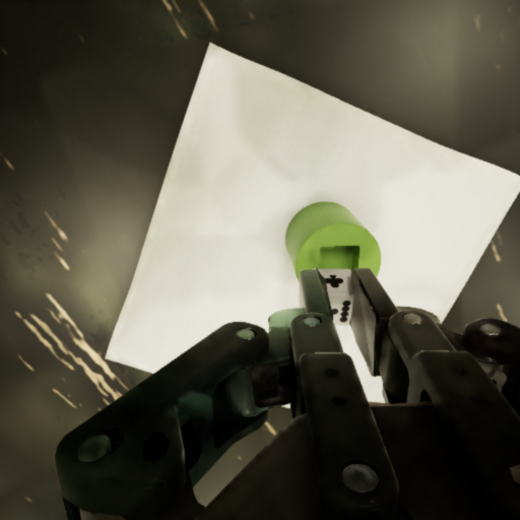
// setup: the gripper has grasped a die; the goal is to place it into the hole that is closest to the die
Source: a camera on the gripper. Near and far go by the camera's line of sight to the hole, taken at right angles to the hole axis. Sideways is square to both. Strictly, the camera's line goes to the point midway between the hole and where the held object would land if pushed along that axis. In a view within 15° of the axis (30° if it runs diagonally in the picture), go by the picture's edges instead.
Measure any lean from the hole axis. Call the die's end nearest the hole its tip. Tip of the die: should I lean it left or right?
Left.
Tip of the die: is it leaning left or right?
Right.
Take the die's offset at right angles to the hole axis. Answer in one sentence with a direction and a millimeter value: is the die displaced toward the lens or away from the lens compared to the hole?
It is displaced 4.4 mm toward the lens.
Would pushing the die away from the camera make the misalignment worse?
No
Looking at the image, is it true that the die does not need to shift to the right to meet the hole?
No
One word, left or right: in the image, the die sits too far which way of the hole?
left
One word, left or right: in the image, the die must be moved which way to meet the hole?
right
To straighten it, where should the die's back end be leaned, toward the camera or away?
It should be leaned toward the camera.
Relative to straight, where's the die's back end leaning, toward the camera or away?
It's leaning away from the camera.
